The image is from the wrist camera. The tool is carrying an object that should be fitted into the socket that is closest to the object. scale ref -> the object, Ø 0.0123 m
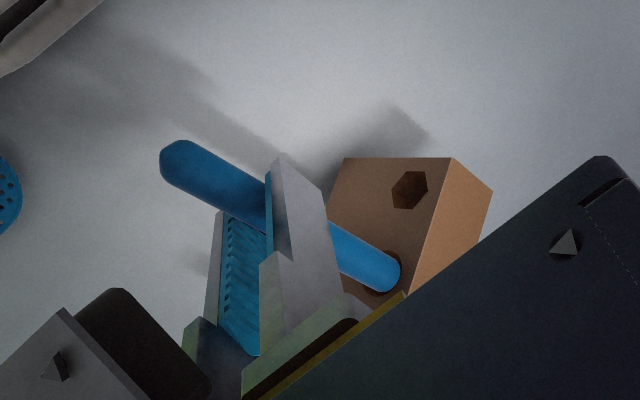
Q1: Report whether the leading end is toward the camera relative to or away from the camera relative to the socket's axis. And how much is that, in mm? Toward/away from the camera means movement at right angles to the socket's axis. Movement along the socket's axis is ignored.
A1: toward, 3 mm
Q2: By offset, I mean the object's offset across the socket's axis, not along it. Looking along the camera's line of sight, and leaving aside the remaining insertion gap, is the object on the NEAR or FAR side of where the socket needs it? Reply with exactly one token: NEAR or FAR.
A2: NEAR
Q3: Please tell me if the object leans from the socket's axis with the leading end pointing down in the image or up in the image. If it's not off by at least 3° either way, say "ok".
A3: ok
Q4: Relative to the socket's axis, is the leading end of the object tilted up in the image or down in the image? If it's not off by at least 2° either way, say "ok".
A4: ok
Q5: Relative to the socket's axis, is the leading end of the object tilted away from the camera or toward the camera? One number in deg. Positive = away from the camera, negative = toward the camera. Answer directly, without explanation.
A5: +2
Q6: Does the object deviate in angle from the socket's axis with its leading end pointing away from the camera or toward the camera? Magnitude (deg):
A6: away, 2°
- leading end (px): (385, 274)
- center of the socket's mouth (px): (381, 273)
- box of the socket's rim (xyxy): [361, 250, 401, 296]
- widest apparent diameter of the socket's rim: 50 px
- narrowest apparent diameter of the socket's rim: 36 px
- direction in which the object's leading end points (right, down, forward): [0.64, 0.39, 0.66]
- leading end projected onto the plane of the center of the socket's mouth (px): (387, 276)
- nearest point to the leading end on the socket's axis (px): (379, 272)
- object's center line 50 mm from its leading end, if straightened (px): (283, 214)
